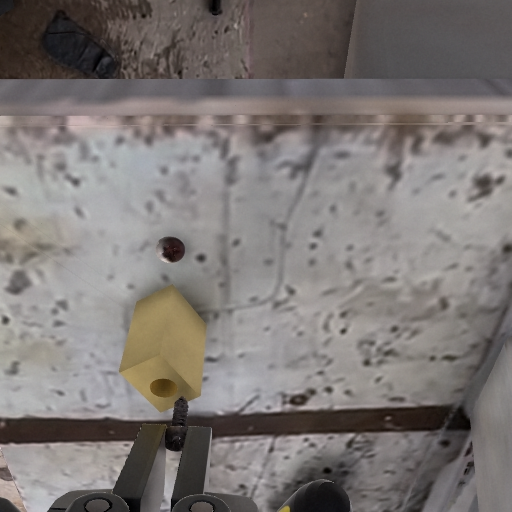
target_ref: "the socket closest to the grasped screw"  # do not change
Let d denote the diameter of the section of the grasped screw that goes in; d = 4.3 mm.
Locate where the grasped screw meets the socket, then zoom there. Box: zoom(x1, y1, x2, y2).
zoom(140, 370, 250, 480)
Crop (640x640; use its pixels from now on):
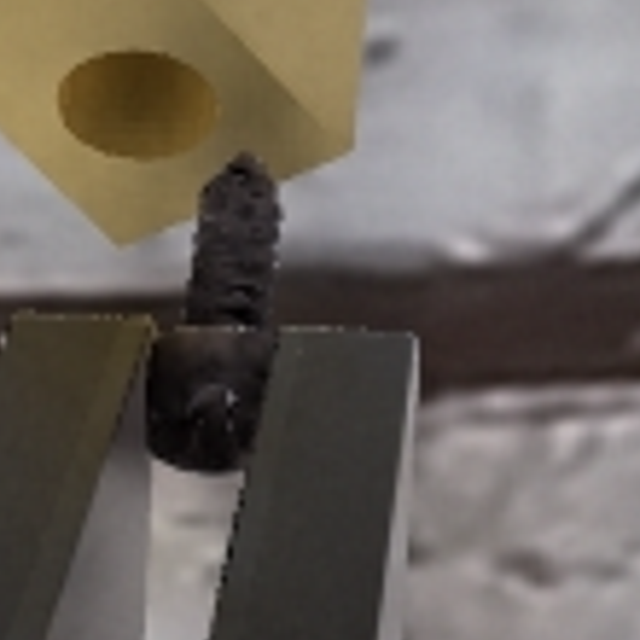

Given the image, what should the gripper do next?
Shift the grasped screw 5.8 mm to the left and 2.0 mm nearer to the camera. Then push it straight in.
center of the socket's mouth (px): (137, 105)
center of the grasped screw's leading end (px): (244, 159)
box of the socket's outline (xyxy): [57, 50, 218, 159]
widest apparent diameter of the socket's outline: 162 px
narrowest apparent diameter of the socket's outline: 109 px
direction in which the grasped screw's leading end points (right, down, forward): [-0.01, -0.56, 0.83]
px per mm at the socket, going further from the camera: 13.2
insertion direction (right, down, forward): [-0.02, -0.57, 0.82]
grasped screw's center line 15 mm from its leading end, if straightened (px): (214, 404)
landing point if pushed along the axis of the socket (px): (246, 143)
